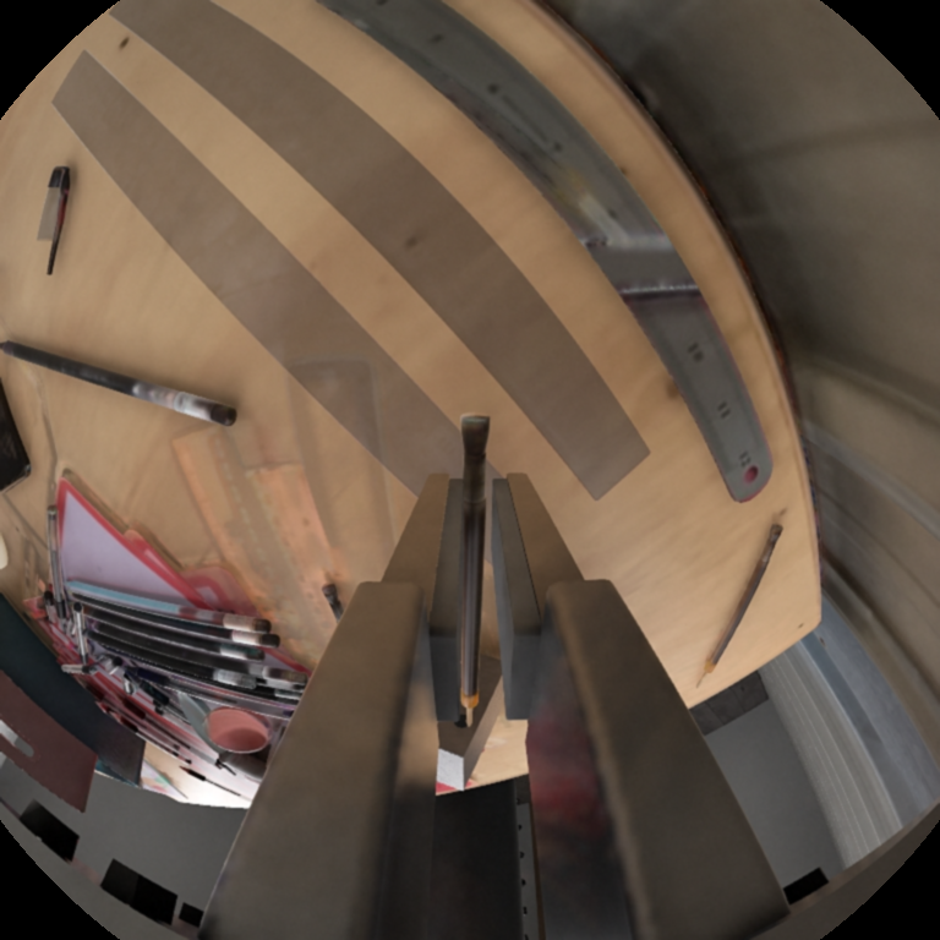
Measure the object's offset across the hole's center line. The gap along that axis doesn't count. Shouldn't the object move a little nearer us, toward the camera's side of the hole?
No
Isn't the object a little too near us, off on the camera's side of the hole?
Yes
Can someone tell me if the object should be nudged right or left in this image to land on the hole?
It should be nudged left.
